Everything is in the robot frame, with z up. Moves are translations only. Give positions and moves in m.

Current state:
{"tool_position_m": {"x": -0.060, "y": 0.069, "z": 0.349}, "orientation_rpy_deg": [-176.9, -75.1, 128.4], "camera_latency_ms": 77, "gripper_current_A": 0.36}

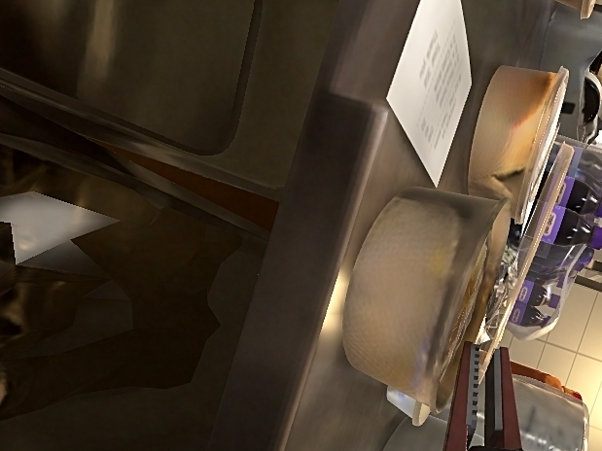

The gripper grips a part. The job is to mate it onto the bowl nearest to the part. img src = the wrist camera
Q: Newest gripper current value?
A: 0.36 A
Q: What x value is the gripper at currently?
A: -0.060 m
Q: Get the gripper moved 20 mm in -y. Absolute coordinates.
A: {"x": -0.060, "y": 0.049, "z": 0.349}
